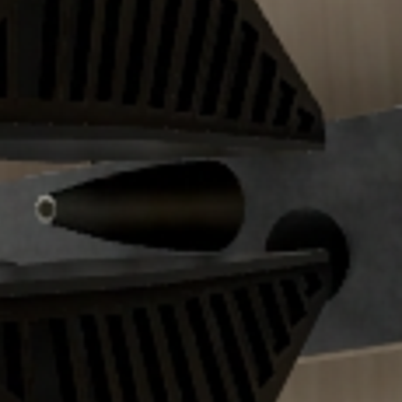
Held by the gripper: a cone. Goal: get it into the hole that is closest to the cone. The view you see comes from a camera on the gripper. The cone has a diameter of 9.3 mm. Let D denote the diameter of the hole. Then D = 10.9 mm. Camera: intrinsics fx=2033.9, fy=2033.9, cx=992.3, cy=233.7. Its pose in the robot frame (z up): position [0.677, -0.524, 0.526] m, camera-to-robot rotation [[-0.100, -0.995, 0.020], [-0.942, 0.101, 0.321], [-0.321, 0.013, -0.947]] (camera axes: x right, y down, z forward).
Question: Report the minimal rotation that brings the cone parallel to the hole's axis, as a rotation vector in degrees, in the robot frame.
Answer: [5, 0, 0]
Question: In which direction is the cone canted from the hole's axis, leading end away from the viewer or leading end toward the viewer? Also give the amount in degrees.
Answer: 5 degrees toward
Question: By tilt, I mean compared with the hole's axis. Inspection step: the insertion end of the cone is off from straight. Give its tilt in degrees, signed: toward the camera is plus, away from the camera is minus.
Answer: 5°
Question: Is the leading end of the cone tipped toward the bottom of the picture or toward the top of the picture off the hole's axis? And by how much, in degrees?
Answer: 1 degree up
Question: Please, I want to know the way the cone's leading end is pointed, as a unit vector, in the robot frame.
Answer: [0.01, -0.09, -1.00]
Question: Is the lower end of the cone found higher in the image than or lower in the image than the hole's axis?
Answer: higher
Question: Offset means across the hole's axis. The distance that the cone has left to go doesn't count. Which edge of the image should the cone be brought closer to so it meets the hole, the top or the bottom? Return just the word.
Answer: bottom
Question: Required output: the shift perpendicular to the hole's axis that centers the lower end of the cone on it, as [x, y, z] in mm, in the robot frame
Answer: [-5.5, 0.8, 0.0]
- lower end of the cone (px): (210,206)
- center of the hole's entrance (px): (306,257)
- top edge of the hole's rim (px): (305,207)
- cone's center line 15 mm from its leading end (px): (90,208)
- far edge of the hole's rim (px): (264,258)
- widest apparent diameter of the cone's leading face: 92 px
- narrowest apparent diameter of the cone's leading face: 70 px
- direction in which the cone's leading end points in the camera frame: [0.40, -0.03, 0.92]
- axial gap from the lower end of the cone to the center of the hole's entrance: 15.4 mm
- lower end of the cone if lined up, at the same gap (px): (208,261)
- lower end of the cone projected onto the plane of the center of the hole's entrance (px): (307,206)
